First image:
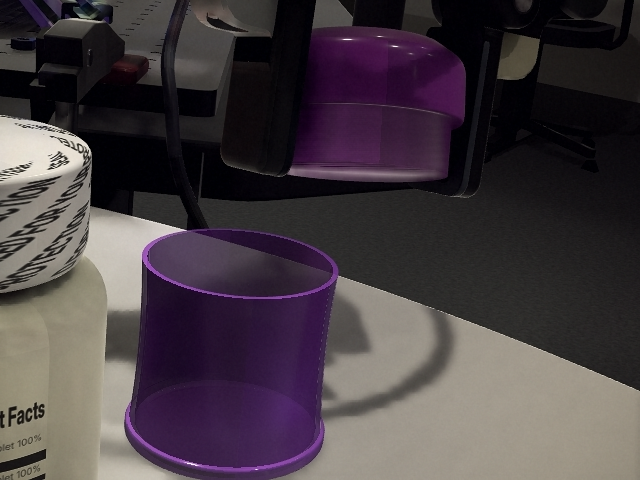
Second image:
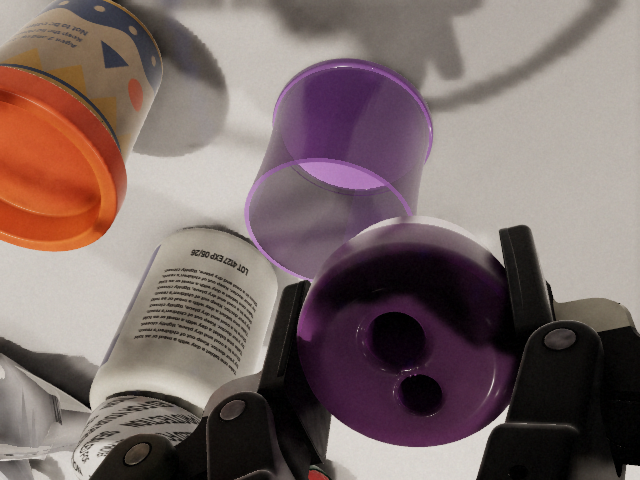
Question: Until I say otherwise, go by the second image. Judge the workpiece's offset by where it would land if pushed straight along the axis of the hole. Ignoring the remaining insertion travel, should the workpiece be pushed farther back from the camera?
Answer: Yes.
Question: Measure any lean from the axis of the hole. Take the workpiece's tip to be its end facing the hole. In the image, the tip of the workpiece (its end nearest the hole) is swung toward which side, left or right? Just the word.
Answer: right
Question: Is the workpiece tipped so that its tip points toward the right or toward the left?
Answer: Its tip points toward the right.
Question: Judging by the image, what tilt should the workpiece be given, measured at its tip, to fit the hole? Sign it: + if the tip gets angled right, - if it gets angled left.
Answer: -3°
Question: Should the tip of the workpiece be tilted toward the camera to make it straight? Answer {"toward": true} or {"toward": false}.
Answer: {"toward": true}
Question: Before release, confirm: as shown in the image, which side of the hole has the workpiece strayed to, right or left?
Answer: Right
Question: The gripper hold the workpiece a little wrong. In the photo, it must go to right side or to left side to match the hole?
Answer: Left side
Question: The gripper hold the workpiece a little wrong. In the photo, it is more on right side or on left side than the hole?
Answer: Right side
